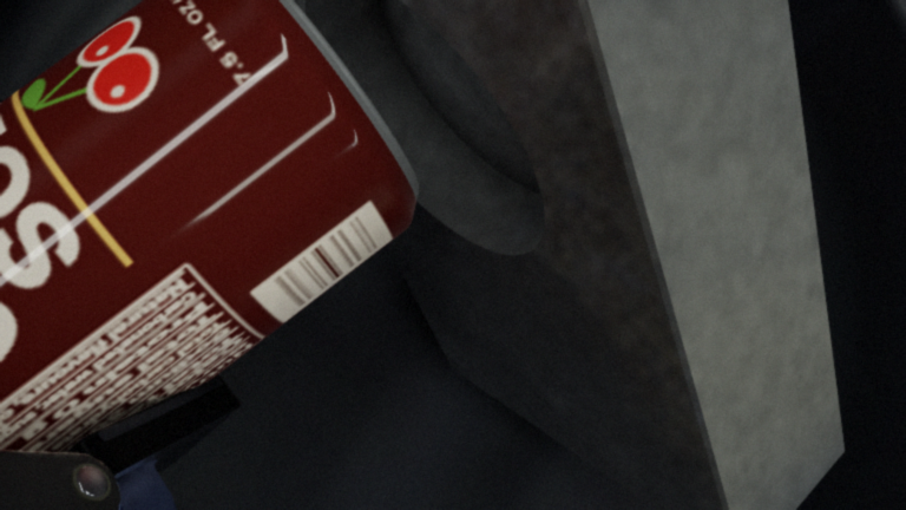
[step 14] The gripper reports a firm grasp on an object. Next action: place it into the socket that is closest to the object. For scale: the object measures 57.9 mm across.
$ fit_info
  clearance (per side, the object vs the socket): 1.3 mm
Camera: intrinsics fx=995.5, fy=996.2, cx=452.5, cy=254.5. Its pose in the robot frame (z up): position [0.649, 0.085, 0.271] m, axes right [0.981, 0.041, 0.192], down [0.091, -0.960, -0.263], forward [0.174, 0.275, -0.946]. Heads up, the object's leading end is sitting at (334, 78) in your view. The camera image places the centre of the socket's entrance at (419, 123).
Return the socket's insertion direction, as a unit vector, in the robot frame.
[0.69, 0.72, 0.00]

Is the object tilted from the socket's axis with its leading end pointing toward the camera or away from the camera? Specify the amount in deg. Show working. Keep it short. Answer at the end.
If it were straight, the object would be seen about 70° from end-on
It's seen about 84° from end-on
Its tail end leans 84 - 70 = 14° away from the camera, so its leading end points toward the camera
Final answer: toward, 14 deg

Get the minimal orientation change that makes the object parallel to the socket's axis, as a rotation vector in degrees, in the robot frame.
[-9, 9, 5]

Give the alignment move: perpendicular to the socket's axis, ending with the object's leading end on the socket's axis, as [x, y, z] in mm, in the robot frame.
[11.4, -10.9, -0.6]

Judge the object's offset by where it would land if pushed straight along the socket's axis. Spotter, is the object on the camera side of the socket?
No

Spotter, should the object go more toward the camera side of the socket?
Yes
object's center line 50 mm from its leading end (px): (103, 250)
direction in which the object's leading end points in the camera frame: [0.79, -0.61, 0.10]
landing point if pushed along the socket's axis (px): (359, 59)
